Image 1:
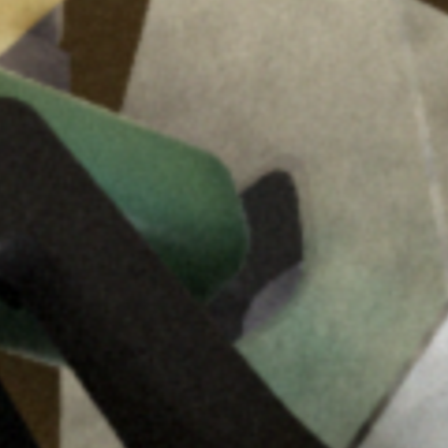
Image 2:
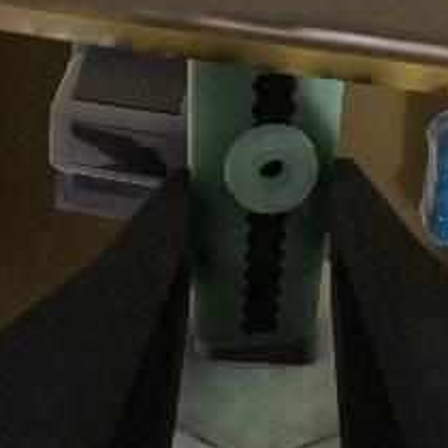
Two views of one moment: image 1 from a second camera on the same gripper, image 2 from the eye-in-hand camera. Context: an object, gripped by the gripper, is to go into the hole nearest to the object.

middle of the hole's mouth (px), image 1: [217, 280]
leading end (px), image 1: [190, 279]
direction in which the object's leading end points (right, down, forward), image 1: [0.87, 0.32, 0.37]
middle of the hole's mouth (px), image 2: [258, 339]
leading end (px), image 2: [250, 330]
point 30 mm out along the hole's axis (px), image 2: [269, 211]
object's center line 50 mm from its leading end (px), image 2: [264, 94]
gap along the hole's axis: 2.0 mm
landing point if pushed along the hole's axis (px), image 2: [250, 338]
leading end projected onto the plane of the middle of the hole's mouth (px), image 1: [206, 285]
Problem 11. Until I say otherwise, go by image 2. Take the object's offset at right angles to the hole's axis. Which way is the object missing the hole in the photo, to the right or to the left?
It's missing it to the left.
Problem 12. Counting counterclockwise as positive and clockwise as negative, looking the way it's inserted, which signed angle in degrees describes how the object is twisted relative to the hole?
12°
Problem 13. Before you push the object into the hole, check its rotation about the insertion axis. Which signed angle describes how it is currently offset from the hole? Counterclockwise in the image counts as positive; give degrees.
+12°
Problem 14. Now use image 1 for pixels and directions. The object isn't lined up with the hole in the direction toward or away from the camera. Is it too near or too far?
Too far
